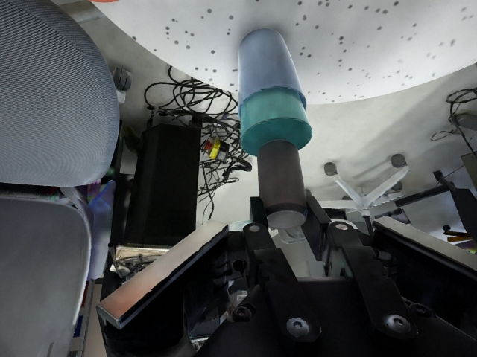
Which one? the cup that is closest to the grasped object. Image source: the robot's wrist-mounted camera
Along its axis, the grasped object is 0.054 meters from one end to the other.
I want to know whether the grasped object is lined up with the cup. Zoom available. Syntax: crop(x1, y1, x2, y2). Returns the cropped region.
crop(190, 40, 380, 230)
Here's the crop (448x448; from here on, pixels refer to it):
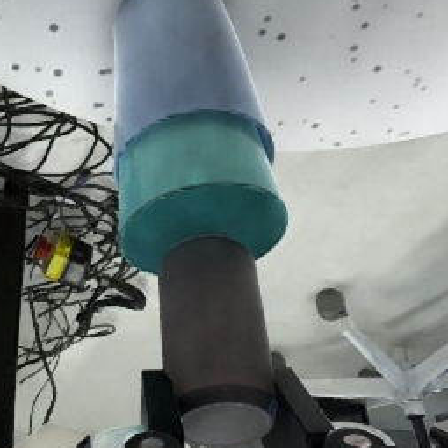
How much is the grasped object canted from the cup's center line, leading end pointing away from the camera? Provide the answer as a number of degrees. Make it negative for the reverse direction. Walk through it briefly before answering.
If it were straight, the grasped object would be seen about 58° from end-on
It's seen about 48° from end-on
Its back end leans 58 - 48 = 10° closer to the camera, so its leading end points farther from the camera
Final answer: 10
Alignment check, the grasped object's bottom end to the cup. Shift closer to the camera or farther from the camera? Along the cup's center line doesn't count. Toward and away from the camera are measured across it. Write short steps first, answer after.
Leading end at [205, 260], cup at [202, 235]
Gap along the axis ≈ 4.4 mm
Pushed straight in, it lands at [203, 248]
Its miss has a component of 12.3 px farther from the camera
Scale that way ≈ 1.92 px/mm
Offset = 12.3 / 1.92 = 6.4 mm
Final answer: closer
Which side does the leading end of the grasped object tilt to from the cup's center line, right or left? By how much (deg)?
right, 2 deg
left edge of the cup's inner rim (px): [124, 250]
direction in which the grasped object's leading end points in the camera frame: [0.00, -0.80, 0.60]
